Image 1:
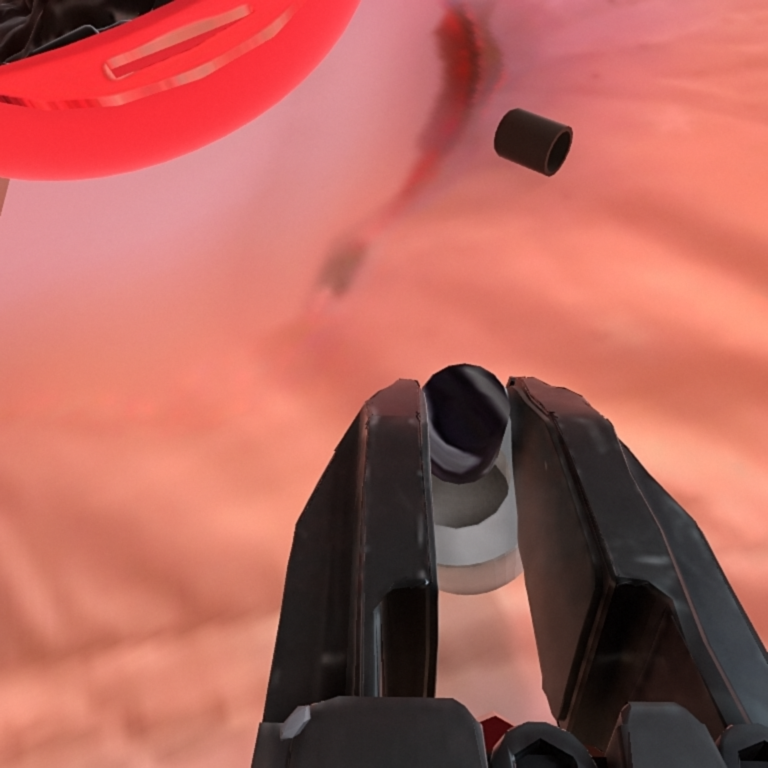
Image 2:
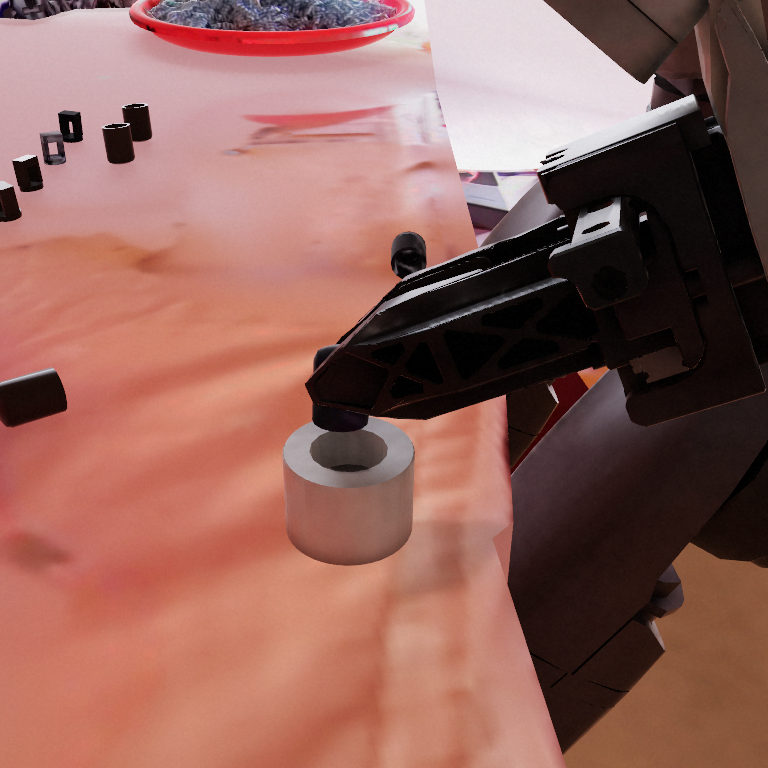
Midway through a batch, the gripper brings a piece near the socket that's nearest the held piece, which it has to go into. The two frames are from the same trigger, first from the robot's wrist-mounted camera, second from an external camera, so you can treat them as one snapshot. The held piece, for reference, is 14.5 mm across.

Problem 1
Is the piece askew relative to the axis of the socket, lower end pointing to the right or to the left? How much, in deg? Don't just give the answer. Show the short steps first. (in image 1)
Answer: Lower end at (458, 446)
20 mm back along its center line: (465, 394)
If it were straight, that would be at (449, 394)
The difference has a component of 16.3 px to the right
At about 6.43 px/mm, that's 16.3 / 6.43 = 2.5 mm
Its upper end leans asin(2.5 / 20) = 7° that way, so its lower end points to the left
Answer: 7° left

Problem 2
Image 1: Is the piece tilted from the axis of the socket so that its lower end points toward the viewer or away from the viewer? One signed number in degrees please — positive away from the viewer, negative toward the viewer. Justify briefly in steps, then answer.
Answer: Lower end at (458, 446)
20 mm back along its center line: (465, 394)
If it were straight, that would be at (449, 394)
The difference has a component of 2.7 px toward the viewer
At about 5.6 px/mm, that's 2.7 / 5.6 = 0.5 mm
Its upper end leans asin(0.5 / 20) = 1° that way, so its lower end points away from the viewer
Answer: 1

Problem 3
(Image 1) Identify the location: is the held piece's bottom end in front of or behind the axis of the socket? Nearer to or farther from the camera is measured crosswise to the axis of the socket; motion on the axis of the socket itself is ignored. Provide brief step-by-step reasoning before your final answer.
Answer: Image 1: lower end at (458, 446), socket at (456, 475)
Image 2: lower end at (340, 419), socket at (348, 449)
Let g be the gap along the axis, d the offset away from image 1's camera, and s the offset to the right in image 1
s ≈ 1.5 mm
In image 1 it looks 5.2 mm out along the axis: 0.37 g + 0.93 d - 0.02 s = 5.2
In image 2 it looks 7.7 mm out along the axis: 0.83 g + 0.08 d + 0.56 s = 7.7
Solving: g = 8.0 mm, d = 2.4 mm
Answer: Behind
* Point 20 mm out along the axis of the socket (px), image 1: (447, 431)
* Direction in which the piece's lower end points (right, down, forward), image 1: [0.05, 0.49, 0.87]
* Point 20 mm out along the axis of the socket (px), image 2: (348, 384)
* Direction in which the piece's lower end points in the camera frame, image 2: [-0.05, 0.92, 0.40]
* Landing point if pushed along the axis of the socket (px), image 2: (340, 445)
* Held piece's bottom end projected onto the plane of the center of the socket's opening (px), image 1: (461, 463)
